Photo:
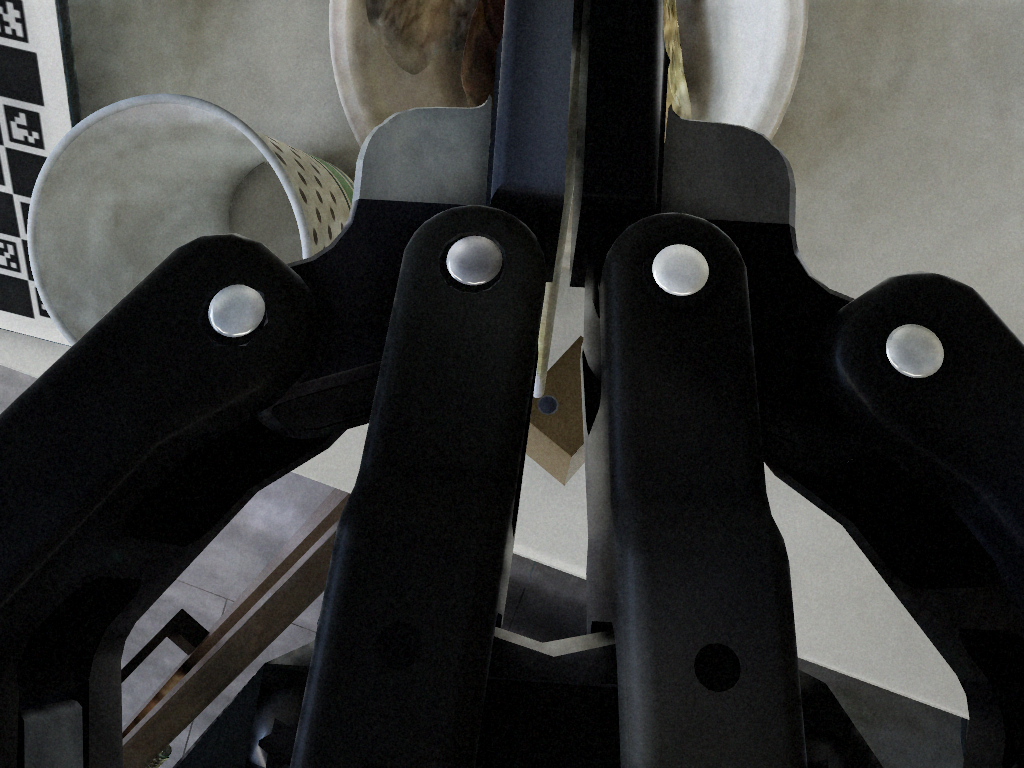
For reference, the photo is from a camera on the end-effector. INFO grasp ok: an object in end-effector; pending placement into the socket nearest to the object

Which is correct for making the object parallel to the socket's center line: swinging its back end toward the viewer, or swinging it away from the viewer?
away
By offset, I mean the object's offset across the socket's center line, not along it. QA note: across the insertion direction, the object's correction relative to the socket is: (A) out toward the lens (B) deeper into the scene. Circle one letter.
B
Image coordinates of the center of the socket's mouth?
(547, 404)
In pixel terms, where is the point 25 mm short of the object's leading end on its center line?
(539, 369)
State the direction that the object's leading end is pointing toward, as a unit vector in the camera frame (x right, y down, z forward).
[0.00, 0.27, 0.96]
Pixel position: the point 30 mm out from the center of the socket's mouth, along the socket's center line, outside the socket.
(552, 372)
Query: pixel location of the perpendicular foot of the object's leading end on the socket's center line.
(550, 383)
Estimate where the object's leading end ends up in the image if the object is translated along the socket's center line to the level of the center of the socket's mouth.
(535, 413)
